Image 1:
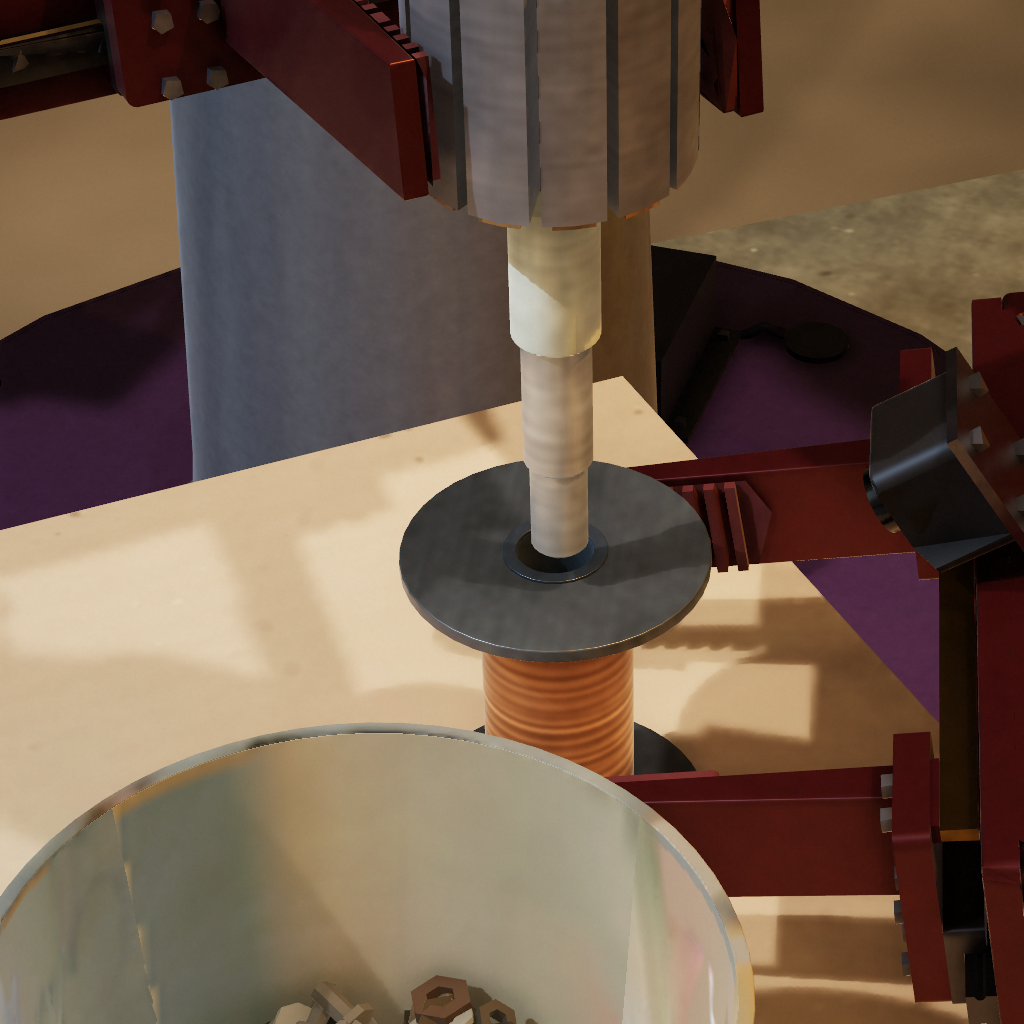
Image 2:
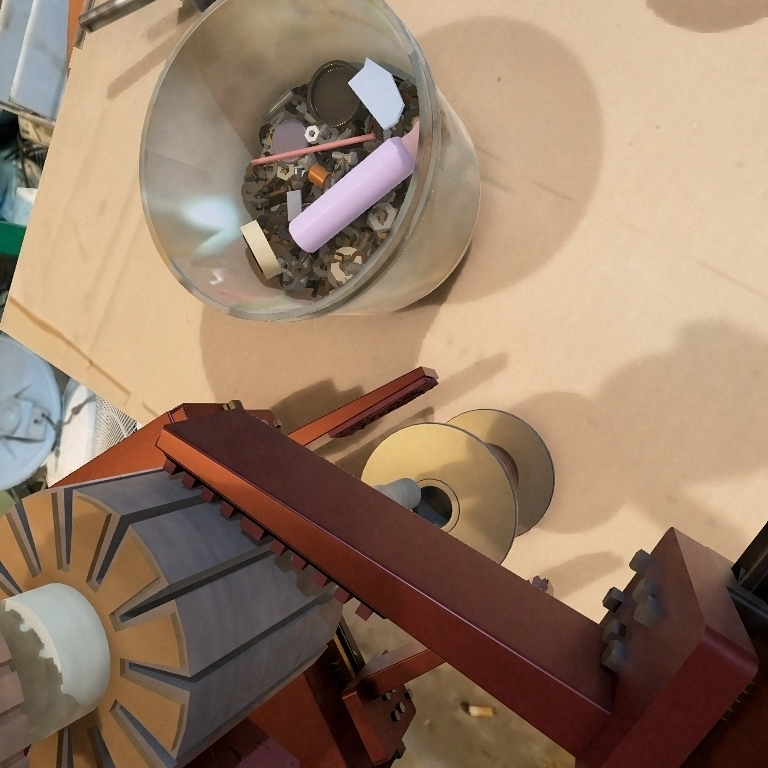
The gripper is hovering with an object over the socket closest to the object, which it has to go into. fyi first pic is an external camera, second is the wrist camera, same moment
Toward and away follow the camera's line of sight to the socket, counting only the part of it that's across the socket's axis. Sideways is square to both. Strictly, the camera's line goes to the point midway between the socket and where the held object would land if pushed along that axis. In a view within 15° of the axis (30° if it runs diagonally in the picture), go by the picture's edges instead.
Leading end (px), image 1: (559, 543)
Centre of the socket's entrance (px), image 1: (555, 548)
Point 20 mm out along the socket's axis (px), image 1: (553, 457)
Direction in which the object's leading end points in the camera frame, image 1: [0.02, 0.78, 0.62]
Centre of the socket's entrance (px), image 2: (431, 507)
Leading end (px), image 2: (407, 492)
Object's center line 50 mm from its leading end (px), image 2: (325, 530)
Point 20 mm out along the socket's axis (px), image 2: (407, 522)
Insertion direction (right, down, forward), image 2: [0.44, -0.04, 0.90]
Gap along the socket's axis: 7.2 mm
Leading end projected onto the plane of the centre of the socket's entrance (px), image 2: (416, 488)
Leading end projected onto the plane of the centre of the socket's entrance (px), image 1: (560, 576)
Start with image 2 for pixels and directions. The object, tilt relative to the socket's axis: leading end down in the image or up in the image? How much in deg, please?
Down, 1 degree
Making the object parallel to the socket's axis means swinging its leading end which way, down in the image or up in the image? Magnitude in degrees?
Up, 1 degree
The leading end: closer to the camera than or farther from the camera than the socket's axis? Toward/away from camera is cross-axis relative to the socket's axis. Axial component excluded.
Farther
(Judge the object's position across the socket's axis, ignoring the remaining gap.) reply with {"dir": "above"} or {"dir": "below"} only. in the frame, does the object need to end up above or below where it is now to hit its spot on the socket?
{"dir": "below"}
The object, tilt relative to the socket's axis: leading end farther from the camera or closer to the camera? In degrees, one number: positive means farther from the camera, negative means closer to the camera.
0
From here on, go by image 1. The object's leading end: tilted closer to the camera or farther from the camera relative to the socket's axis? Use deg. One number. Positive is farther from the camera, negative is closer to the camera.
1
